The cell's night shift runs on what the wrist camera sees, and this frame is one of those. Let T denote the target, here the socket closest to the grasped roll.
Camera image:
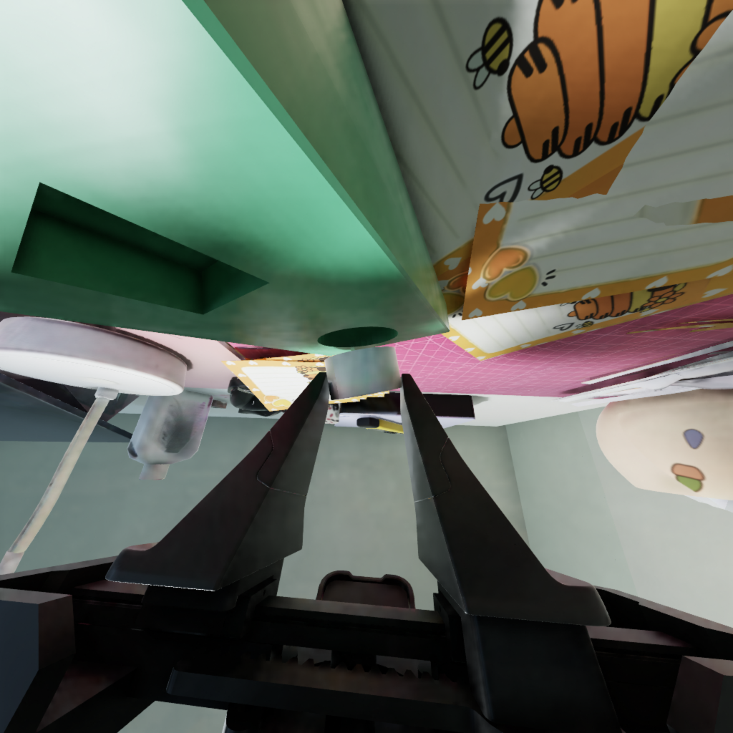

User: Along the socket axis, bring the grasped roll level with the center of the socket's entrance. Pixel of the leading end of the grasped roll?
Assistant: (358, 343)
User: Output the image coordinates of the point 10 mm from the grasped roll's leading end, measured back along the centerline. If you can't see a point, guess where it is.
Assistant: (363, 375)
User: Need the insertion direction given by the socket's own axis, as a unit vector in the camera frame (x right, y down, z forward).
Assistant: [-0.10, -0.99, 0.10]
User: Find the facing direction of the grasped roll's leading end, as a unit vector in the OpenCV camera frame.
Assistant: [-0.18, -0.98, 0.08]
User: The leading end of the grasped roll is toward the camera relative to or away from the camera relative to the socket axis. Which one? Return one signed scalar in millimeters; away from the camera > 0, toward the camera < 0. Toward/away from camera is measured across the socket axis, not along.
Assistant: 10.9
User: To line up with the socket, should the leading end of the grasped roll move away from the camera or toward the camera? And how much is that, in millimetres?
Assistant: 10.9 mm toward
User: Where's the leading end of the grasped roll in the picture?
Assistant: (360, 355)
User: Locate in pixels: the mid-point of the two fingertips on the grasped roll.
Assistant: (368, 375)
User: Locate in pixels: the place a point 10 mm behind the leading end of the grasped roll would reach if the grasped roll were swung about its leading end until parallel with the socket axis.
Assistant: (362, 375)
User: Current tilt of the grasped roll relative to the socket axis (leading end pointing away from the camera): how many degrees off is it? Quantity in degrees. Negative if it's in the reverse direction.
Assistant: -1
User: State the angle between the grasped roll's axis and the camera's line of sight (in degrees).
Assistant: 82
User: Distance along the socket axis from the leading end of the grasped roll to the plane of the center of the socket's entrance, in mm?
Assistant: 5.7 mm
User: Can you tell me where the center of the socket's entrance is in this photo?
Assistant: (358, 338)
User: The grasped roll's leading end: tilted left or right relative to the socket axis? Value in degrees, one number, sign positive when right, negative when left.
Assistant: -4
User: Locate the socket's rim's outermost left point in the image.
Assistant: (318, 342)
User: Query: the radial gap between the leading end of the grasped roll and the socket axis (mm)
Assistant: 10.9
